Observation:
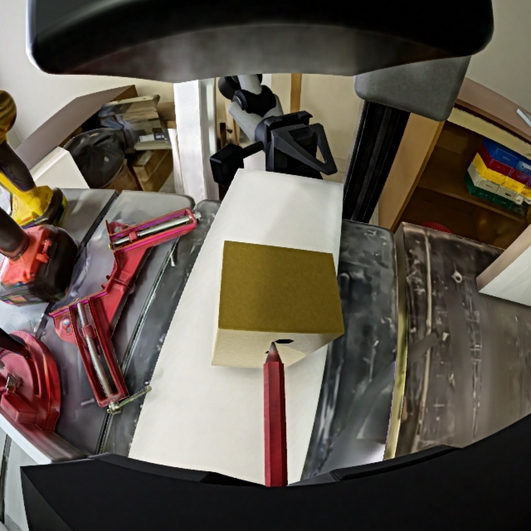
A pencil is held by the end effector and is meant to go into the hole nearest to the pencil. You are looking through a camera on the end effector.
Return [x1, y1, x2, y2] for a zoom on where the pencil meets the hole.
[220, 300, 340, 420]
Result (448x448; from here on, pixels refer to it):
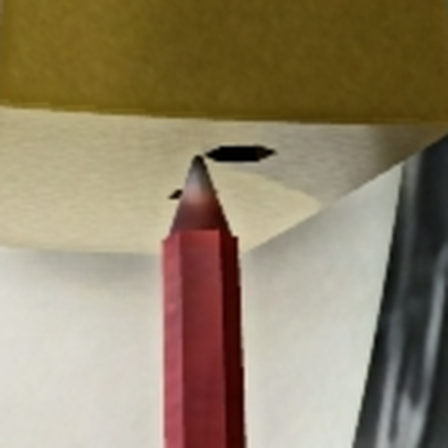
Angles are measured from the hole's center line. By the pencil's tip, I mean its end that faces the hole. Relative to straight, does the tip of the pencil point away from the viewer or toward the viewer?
away
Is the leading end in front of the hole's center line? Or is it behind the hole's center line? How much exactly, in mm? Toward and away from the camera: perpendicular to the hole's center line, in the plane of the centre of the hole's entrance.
In front, 6.3 mm
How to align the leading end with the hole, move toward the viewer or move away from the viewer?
Away
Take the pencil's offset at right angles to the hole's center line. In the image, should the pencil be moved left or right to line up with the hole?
Right
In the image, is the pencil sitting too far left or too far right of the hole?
Left
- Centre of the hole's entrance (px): (239, 154)
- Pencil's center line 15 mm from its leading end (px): (201, 282)
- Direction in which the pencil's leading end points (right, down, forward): [-0.01, -0.81, 0.59]
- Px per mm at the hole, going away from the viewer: 2.1
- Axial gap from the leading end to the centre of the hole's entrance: 1.5 mm
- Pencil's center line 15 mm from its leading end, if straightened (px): (201, 284)
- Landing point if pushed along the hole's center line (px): (197, 141)
